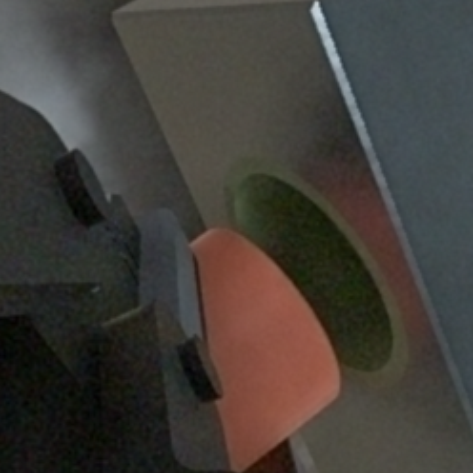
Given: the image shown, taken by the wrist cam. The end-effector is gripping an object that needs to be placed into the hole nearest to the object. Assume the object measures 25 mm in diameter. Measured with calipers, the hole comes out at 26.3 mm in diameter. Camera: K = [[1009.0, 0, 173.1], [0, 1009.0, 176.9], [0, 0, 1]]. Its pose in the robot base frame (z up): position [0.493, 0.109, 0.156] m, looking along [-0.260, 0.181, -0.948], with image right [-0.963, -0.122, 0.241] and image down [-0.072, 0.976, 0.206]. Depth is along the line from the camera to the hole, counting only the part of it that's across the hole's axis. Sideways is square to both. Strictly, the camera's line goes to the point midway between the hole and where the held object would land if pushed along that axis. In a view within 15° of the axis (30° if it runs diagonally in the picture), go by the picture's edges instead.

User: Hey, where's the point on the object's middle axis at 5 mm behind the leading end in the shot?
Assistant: (238, 337)
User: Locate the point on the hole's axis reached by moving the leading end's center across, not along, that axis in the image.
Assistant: (289, 287)
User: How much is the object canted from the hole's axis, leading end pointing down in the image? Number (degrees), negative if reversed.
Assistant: -1
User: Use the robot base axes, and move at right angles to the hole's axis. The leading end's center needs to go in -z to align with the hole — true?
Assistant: No
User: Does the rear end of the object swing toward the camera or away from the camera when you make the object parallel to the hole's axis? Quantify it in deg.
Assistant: Toward, 2°
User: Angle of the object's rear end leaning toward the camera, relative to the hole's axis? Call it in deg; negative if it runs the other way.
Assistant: -2
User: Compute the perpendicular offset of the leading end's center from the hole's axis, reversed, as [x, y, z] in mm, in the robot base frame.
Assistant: [1.3, -5.8, 7.8]
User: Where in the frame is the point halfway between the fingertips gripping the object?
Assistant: (158, 396)
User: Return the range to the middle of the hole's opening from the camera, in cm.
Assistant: 11.6 cm
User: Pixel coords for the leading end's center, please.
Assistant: (270, 313)
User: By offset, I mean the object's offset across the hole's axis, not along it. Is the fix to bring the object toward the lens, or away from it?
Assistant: Toward the lens, 9.7 mm.
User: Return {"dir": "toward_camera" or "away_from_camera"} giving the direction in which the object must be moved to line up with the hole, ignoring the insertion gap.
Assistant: {"dir": "toward_camera"}
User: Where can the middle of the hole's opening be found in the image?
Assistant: (308, 273)
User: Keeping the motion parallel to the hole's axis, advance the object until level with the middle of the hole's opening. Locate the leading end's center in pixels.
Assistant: (288, 300)
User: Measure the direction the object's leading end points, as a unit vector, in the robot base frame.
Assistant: [-0.81, -0.55, -0.22]
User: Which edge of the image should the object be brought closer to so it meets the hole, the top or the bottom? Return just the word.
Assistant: top
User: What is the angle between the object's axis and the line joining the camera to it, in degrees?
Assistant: 71°
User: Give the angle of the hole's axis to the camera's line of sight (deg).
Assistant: 66°
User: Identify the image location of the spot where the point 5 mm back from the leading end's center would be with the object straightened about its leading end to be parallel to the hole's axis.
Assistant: (238, 336)
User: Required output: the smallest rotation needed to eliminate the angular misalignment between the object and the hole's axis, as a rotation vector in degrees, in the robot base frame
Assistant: [1, -1, -2]
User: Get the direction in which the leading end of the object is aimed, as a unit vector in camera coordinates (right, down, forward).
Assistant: [0.79, -0.52, 0.32]
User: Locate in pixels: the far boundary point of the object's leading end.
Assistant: (245, 330)
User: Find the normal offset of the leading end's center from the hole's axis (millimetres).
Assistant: 9.8 mm
